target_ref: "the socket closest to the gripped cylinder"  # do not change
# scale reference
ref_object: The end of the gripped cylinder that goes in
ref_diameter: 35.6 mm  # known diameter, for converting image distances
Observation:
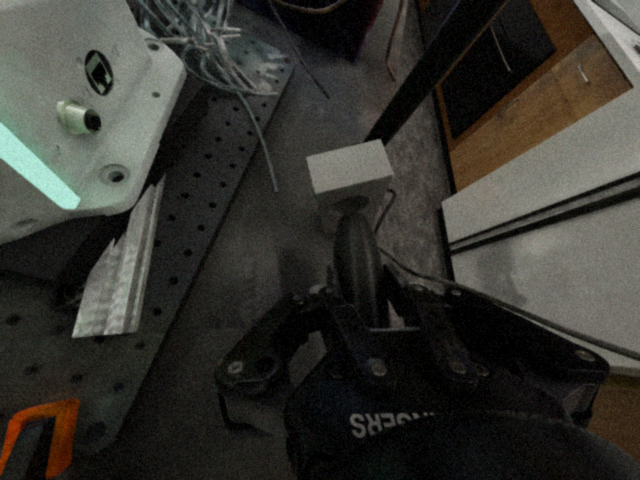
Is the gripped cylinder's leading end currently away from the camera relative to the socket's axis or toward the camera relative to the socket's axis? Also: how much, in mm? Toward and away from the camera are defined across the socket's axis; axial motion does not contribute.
Unclear from this view: somewhere between 5.0 mm toward and 5.0 mm away. I'd look again from closer, or from another side.
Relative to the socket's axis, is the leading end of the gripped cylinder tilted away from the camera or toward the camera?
away
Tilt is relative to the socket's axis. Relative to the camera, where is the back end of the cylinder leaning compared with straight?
Toward the camera
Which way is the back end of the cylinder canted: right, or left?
It's canted left.
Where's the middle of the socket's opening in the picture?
(349, 206)
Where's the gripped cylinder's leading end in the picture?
(352, 218)
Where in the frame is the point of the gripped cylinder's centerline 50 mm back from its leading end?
(358, 275)
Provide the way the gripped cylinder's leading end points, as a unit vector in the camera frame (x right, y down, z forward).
[-0.04, -0.93, 0.36]
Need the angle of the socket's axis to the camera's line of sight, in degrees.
66.9 degrees
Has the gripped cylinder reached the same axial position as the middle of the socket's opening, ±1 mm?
no
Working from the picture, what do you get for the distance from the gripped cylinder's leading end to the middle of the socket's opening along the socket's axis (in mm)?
11.8 mm
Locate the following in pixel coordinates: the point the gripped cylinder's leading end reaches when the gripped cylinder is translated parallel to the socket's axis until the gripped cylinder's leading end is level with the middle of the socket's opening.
(349, 206)
